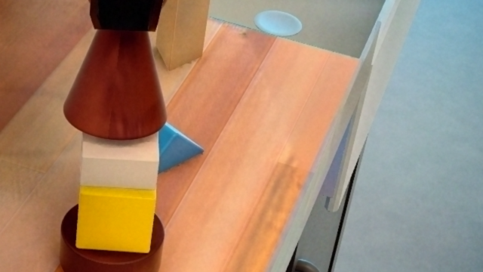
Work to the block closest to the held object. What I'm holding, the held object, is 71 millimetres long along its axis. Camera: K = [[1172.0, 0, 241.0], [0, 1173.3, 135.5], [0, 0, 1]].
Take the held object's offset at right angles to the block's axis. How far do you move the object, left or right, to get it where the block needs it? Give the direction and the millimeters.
2.8 mm right
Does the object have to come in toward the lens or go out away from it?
in
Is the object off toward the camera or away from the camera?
away from the camera
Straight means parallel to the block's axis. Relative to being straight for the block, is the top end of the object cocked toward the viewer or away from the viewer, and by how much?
Away from the viewer, 6°
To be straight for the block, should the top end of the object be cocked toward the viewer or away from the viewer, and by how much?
Toward the viewer, 6°
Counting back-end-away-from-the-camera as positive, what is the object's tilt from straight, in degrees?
6 degrees
